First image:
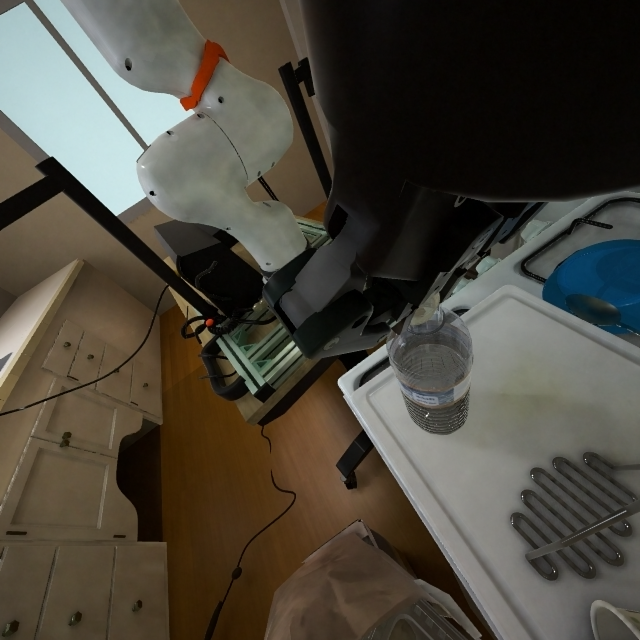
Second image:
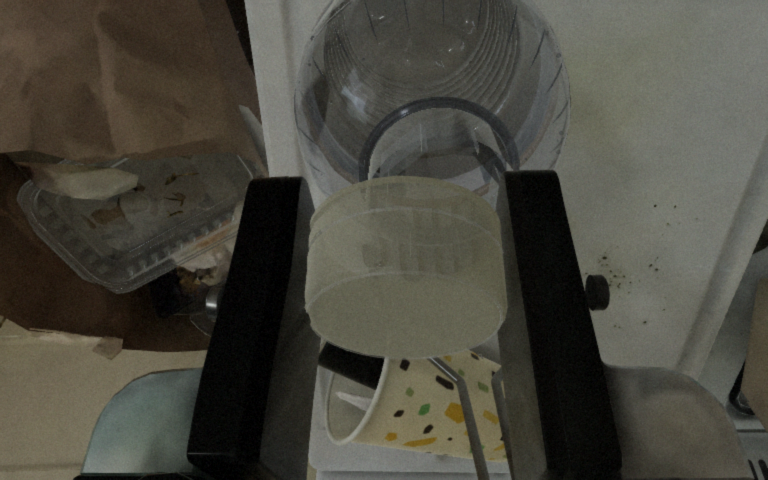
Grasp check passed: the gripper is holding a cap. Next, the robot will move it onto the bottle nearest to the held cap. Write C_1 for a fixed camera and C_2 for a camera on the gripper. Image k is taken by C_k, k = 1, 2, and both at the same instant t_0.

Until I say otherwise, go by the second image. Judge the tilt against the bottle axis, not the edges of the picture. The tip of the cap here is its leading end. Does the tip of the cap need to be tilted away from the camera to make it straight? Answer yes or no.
yes
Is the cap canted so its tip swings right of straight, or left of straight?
Right
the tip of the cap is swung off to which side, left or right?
right
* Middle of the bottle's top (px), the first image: (421, 308)
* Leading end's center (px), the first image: (412, 304)
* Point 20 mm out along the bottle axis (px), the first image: (418, 287)
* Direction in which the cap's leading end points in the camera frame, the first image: [0.19, 0.32, 0.93]
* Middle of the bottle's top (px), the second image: (442, 206)
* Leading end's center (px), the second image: (404, 239)
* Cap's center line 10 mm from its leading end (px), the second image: (404, 300)
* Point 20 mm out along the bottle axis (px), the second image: (452, 282)
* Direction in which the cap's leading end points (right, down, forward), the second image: [0.03, -0.82, 0.57]
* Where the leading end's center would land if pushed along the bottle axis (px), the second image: (404, 207)
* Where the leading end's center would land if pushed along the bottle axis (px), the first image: (414, 313)
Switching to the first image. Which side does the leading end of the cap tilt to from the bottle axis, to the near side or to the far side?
Far side
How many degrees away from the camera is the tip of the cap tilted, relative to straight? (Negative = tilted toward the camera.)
20°
